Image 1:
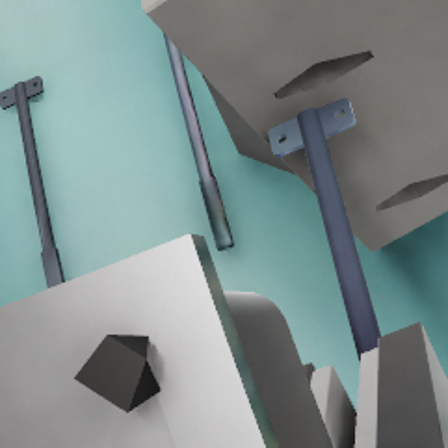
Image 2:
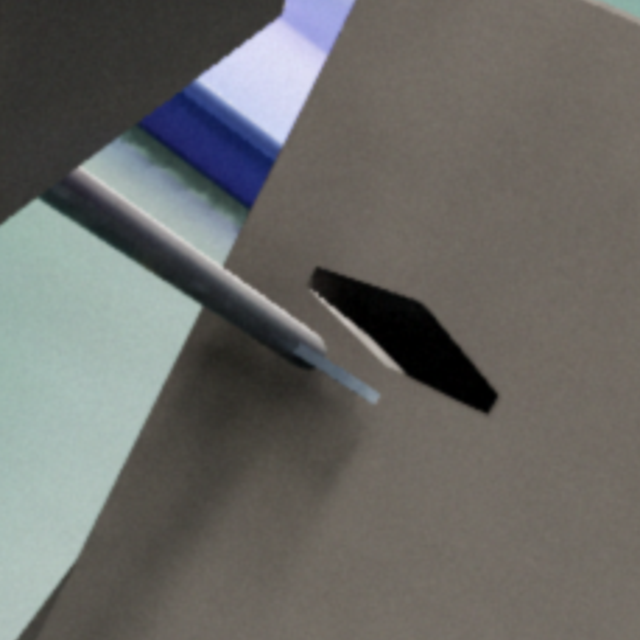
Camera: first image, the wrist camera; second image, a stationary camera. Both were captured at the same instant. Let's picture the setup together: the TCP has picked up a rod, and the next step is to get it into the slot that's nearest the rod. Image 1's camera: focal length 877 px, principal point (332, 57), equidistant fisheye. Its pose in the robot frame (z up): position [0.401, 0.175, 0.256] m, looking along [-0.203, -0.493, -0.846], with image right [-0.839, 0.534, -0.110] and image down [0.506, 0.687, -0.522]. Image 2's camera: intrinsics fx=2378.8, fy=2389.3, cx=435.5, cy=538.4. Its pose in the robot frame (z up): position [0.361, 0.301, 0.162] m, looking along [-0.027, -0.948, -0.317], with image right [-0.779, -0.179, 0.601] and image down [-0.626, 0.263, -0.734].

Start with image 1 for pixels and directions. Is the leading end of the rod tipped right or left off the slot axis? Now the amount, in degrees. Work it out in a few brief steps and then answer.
Leading end at (307, 113)
50 mm back along its center line: (362, 320)
If it were straight, that would be at (380, 312)
The difference has a component of 19.9 px left
At about 5.92 px/mm, that's 19.9 / 5.92 = 3.4 mm
Its rear end leans asin(3.4 / 50) = 4° that way, so its leading end points right
Answer: 4 deg right
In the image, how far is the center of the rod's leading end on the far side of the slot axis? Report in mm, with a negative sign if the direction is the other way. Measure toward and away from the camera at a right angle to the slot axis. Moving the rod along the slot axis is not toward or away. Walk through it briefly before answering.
Image 1: leading end at (307, 113), slot at (322, 73)
Image 2: leading end at (304, 349), slot at (404, 334)
Let g be the gap along the axis, d the offset away from image 1's camera, and s the offset to the right in image 1
s ≈ -5.8 mm
In image 1 it looks 6.5 mm out along the axis: 0.69 g + 0.72 d + 0.02 s = 6.5
In image 2 it looks 7.0 mm across the axis (down is positive): 1.0 d - 0.03 s = 7.0
Solving: g = 2.5 mm, d = 6.8 mm
Answer: +6.8
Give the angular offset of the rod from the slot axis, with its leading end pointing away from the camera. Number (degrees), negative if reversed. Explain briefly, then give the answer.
Leading end at (307, 113)
50 mm back along its center line: (362, 320)
If it were straight, that would be at (380, 312)
The difference has a component of 1.7 px away from the camera
At about 2.96 px/mm, that's 1.7 / 2.96 = 0.6 mm
Its rear end leans asin(0.6 / 50) = 1° that way, so its leading end points toward the camera
Answer: -1
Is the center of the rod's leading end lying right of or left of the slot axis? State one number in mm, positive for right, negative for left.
-5.8
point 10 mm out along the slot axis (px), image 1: (335, 106)
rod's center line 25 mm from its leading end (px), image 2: (210, 285)
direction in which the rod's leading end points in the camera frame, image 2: [0.26, 0.13, 0.96]
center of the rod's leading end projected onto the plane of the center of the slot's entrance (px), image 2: (310, 353)
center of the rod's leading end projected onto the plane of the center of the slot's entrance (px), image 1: (304, 106)
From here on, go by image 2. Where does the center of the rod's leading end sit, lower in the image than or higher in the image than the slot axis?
lower
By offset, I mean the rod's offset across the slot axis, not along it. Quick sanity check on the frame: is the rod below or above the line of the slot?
Below
